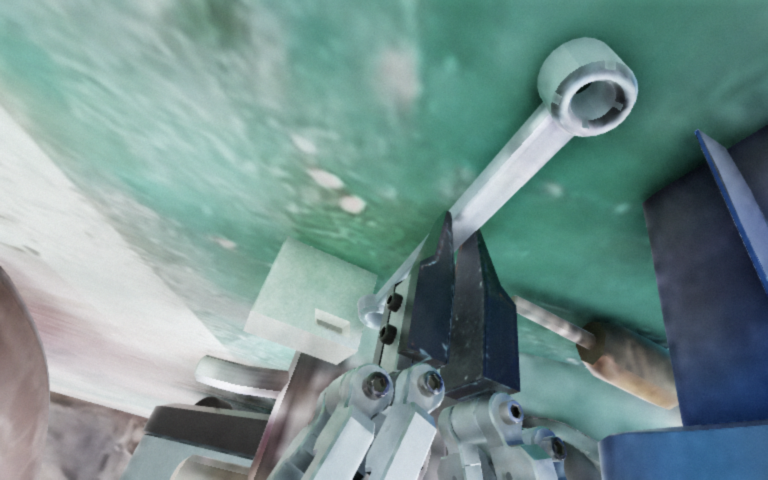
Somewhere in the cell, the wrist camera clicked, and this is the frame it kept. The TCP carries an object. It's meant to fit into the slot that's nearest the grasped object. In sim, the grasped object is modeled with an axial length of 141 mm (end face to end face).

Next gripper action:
Tilt the object's tail end 4° to the left and 10° toward the bottom of the picture, pivoting on its leading end. Shift the object 14.8 mm to the left and 1.5 mm toward the top of the picture. Then guide it straight in.
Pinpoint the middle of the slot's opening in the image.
(332, 323)
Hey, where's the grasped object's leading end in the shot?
(369, 322)
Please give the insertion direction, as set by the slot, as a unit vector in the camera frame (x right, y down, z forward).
[-0.40, 0.47, 0.79]
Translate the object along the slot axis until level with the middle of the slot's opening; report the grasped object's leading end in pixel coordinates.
(359, 329)
